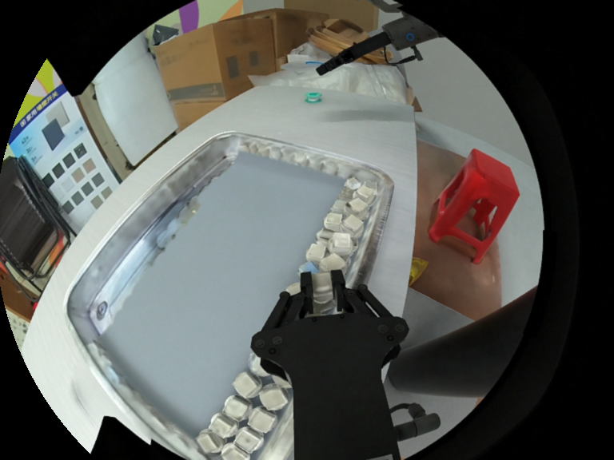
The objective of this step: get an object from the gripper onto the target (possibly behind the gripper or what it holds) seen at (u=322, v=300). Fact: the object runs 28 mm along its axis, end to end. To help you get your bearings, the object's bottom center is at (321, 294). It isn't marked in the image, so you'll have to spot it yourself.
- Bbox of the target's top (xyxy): [308, 287, 336, 313]
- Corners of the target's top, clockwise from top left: (308, 294), (328, 287), (336, 305), (315, 313)
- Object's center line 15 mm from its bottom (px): (321, 287)
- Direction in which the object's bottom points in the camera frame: [0.04, 0.62, 0.78]
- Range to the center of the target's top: 21.1 cm

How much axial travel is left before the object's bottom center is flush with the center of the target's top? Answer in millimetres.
Hard to tell at this size: probably 0 to 21 mm. A closer look would settle it.
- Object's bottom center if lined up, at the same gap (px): (322, 296)
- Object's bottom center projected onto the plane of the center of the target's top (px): (320, 297)

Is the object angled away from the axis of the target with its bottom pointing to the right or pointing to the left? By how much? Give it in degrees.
1 degree right

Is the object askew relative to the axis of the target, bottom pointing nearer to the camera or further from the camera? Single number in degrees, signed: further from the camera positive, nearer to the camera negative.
-1

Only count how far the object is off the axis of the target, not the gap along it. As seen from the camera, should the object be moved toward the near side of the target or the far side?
near

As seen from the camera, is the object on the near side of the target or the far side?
far

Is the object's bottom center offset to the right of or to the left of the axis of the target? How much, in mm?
1.7 mm left
